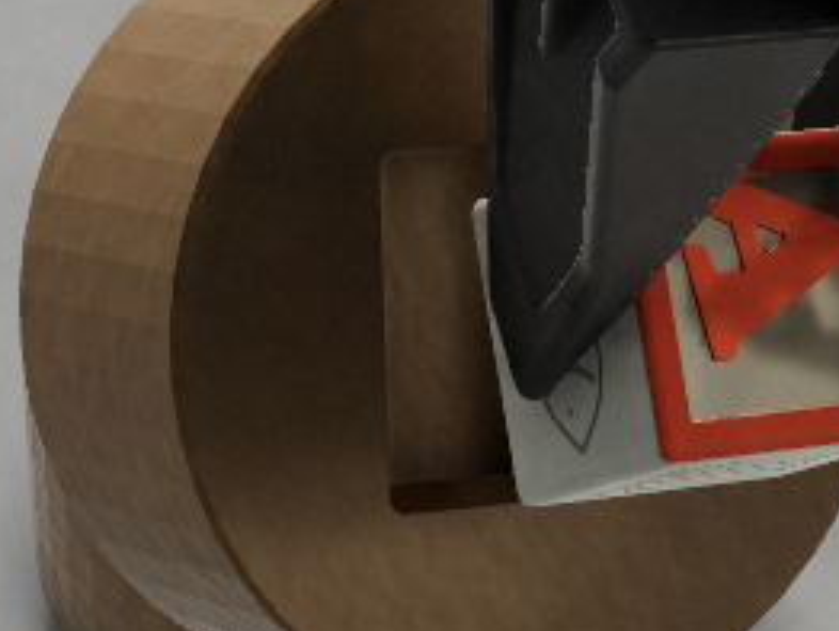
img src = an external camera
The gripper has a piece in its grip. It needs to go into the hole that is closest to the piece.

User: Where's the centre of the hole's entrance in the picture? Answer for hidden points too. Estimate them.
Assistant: [545, 320]

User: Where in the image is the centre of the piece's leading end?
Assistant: [625, 340]

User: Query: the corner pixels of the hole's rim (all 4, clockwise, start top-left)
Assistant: [378, 151], [697, 125], [706, 482], [390, 518]

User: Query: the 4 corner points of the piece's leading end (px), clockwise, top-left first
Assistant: [464, 202], [733, 174], [783, 476], [515, 512]

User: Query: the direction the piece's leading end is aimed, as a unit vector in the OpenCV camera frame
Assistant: [-0.52, 0.14, 0.84]

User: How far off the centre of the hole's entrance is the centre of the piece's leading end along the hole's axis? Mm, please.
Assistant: 15.6 mm

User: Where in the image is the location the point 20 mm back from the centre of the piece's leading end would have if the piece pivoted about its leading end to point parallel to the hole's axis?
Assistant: [729, 362]

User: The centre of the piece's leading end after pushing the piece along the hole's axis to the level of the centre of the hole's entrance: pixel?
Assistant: [548, 324]

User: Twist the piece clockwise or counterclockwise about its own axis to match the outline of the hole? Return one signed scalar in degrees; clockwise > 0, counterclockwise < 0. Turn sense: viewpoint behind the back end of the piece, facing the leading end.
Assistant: 0.9

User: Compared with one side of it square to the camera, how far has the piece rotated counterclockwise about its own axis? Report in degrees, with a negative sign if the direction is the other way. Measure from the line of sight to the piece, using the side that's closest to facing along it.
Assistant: -9.3

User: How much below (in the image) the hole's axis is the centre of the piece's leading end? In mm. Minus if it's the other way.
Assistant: 0.4

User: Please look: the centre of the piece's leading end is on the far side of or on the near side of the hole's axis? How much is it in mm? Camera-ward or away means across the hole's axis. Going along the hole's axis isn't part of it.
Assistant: 0.4 mm to the far side

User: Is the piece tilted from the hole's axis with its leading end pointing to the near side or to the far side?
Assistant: Far side

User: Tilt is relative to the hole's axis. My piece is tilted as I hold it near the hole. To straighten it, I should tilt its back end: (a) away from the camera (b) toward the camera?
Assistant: a
